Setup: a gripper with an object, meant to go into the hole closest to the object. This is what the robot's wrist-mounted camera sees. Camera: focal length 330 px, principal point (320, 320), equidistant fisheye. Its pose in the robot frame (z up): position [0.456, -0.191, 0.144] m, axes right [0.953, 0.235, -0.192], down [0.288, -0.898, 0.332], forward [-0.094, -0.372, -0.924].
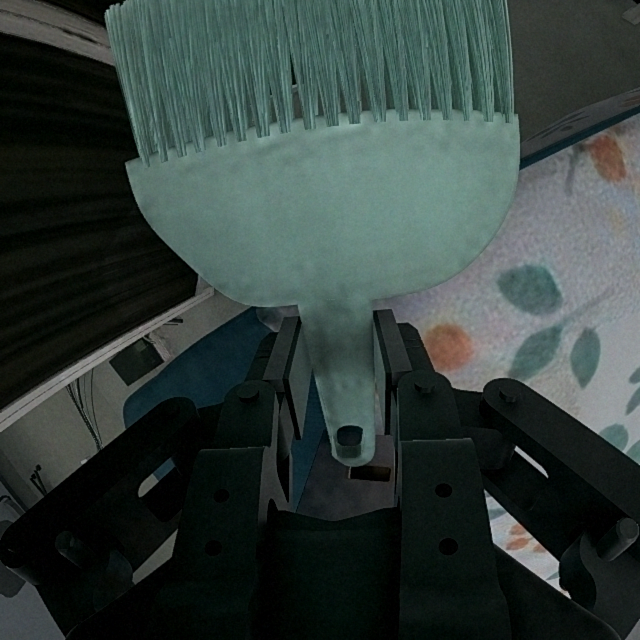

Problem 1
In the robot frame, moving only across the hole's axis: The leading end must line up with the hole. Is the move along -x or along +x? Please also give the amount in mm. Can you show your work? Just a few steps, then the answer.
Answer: Move right ≈ 7.1 mm, along [0.97, 0.26, -0.03]
Move to the far side ≈ 0.8 mm, along [-0.03, -0.01, -1.00]
x: 7.1 × 0.97 + 0.8 × -0.03 = 6.9 mm
Final answer: 6.9 mm +x
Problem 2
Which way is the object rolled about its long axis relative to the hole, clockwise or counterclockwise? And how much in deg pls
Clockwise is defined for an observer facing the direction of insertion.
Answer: 7° counterclockwise
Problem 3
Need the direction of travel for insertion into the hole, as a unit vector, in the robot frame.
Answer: [0.26, -0.97, 0.00]
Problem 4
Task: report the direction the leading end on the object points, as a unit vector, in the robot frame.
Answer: [0.33, -0.93, -0.15]
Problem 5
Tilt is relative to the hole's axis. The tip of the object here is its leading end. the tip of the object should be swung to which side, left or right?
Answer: left
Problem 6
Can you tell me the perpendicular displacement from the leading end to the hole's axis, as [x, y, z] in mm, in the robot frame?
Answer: [6.8, 1.8, -1.0]
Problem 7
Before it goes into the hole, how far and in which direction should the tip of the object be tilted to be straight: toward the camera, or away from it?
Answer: 9° toward the camera
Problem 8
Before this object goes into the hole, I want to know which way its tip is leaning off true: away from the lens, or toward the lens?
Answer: Away from the lens
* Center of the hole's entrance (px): (370, 473)
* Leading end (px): (355, 460)
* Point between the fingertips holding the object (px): (340, 347)
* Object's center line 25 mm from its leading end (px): (351, 423)
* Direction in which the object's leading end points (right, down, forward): [0.13, 0.88, 0.46]
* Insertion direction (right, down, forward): [0.02, 0.94, 0.34]
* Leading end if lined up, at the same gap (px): (371, 460)
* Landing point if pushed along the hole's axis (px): (354, 473)
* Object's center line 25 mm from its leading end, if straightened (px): (358, 417)
